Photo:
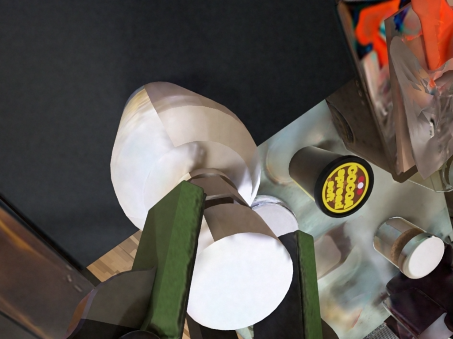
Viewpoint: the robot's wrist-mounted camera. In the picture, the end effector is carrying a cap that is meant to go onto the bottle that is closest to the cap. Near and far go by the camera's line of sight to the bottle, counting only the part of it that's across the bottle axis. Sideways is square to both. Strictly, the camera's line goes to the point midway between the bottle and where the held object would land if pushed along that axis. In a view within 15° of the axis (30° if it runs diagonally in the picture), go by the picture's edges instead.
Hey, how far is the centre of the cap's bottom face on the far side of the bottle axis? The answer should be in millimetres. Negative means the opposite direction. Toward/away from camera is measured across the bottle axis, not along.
4.0

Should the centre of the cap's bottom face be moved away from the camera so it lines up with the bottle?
No

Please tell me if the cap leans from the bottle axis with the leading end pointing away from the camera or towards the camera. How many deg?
1.4° away
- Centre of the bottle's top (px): (217, 227)
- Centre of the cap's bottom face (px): (223, 247)
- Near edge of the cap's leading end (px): (204, 209)
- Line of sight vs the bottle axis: 34.3°
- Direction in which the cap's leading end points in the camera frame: [-0.26, -0.32, 0.91]
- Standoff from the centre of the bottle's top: 6.2 mm
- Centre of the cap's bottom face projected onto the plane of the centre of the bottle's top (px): (218, 237)
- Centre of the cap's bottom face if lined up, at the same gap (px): (222, 236)
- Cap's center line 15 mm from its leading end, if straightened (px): (238, 276)
